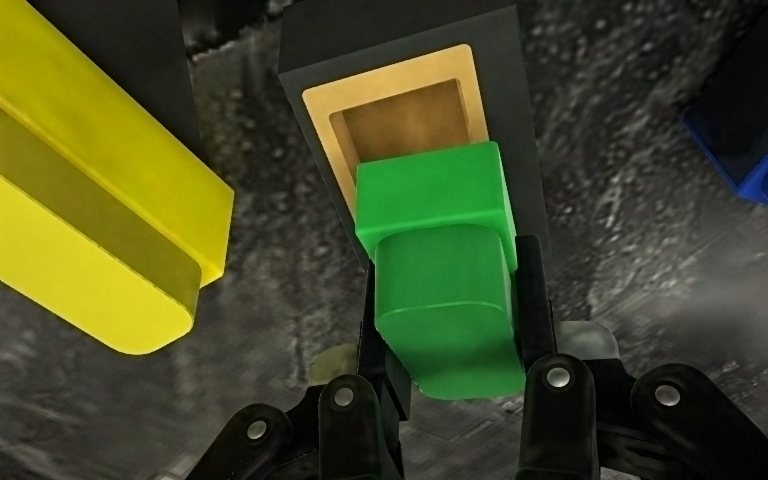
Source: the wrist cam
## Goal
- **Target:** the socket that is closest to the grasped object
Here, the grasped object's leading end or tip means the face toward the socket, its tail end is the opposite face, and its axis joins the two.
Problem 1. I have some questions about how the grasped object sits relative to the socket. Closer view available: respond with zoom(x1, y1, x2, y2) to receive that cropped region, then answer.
zoom(180, 0, 620, 440)
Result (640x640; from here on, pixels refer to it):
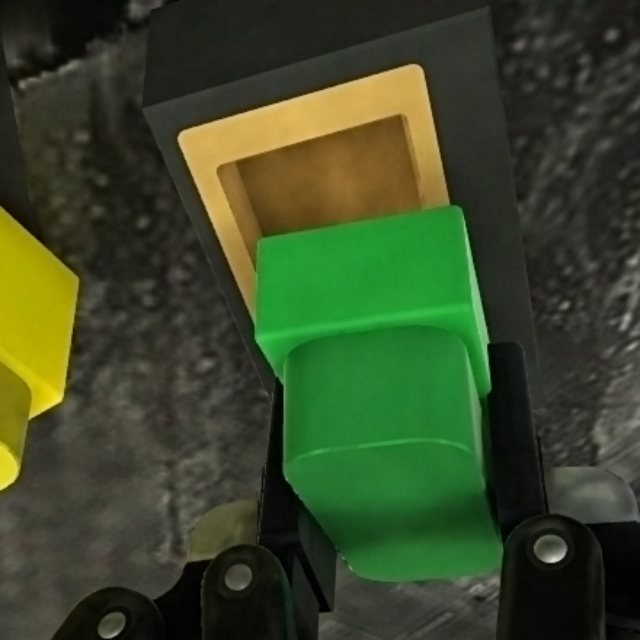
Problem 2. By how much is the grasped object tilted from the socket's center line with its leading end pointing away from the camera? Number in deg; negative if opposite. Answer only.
-15
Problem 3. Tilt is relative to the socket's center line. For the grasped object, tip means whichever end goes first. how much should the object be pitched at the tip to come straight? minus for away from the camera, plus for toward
-15°
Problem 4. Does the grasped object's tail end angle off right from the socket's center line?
No
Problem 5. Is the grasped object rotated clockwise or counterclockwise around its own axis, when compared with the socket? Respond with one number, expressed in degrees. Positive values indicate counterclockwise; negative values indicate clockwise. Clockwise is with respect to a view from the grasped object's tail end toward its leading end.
1
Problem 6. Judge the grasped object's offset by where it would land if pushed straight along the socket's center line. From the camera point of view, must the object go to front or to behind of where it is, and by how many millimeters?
To front, 2.5 mm
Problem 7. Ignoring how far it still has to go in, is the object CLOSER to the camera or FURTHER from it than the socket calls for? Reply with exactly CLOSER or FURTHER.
FURTHER
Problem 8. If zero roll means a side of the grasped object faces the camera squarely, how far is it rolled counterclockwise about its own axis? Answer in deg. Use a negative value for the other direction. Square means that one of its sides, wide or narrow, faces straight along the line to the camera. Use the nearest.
9
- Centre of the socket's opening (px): x=353, y=285
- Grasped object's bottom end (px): x=394, y=329
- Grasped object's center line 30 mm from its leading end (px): x=404, y=488
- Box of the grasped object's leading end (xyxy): [255, 202, 501, 418]
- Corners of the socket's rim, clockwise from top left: x=213, y=166, x=406, y=111, x=465, y=381, x=313, y=418
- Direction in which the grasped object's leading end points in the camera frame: [0.00, -0.86, 0.52]
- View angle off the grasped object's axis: 58°
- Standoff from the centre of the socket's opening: 11.1 mm
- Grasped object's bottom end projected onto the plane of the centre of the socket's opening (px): x=385, y=289
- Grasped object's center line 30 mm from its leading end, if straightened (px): x=424, y=459
